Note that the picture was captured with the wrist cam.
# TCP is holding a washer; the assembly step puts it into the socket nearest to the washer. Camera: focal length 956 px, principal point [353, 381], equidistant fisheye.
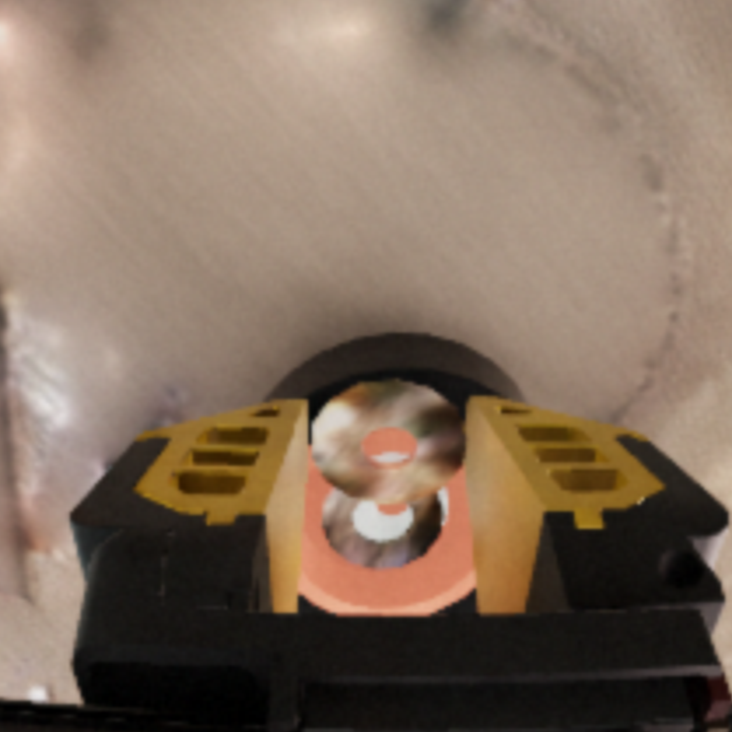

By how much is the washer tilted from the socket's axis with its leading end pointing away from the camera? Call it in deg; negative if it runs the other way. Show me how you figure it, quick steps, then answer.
Leading end at [388, 441]
10 mm back along its center line: [390, 476]
If it were straight, that would be at [390, 466]
The difference has a component of 10.0 px further from the camera
At about 4.68 px/mm, that's 10.0 / 4.68 = 2.1 mm
Its back end leans asin(2.1 / 10) = 12° that way, so its leading end points nearer to the camera
Final answer: -12
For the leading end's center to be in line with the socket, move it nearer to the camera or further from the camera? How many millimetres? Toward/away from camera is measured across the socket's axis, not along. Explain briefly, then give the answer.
Leading end at [388, 441], socket at [391, 524]
Gap along the axis ≈ 4.2 mm
Pushed straight in, it lands at [388, 431]
Its miss has a component of 93.6 px nearer to the camera
Scale that way ≈ 4.25 px/mm
Offset = 93.6 / 4.25 = 22.0 mm
Final answer: 22.0 mm further
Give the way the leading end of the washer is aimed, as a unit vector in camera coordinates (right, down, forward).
[0.00, -0.60, 0.80]
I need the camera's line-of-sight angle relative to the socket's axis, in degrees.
33
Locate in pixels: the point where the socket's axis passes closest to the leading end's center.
[392, 535]
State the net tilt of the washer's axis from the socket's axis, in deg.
12
